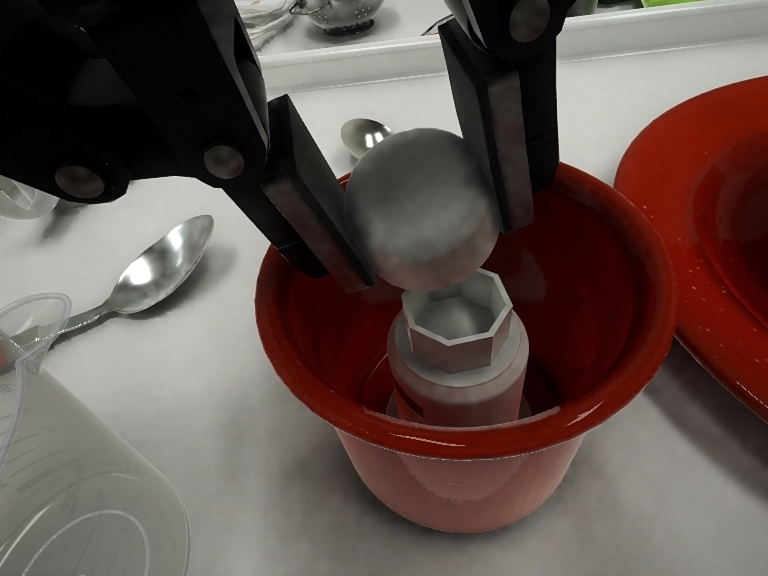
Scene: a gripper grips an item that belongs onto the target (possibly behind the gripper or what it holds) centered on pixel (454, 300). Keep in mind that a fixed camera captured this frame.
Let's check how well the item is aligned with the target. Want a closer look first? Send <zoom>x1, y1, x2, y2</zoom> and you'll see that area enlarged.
<zoom>300, 110, 620, 430</zoom>
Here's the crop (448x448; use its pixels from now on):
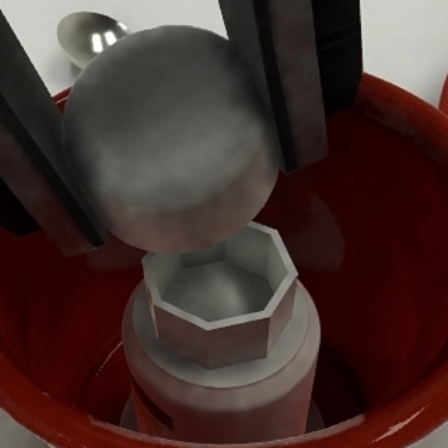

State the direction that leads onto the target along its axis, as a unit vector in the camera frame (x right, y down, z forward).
[0.13, 0.66, 0.74]

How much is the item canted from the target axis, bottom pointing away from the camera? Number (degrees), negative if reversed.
23

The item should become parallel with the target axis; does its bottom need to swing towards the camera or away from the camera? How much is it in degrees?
Towards, 23°

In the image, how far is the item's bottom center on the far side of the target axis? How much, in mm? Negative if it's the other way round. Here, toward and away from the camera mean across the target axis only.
8

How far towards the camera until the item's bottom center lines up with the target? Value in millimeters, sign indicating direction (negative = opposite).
8

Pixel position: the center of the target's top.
(216, 266)

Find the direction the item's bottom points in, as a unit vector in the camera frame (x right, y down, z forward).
[0.27, 0.30, 0.91]

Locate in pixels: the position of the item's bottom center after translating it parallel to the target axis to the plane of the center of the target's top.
(183, 232)

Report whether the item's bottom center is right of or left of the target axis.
Left

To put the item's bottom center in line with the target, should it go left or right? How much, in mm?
Right, 5 mm
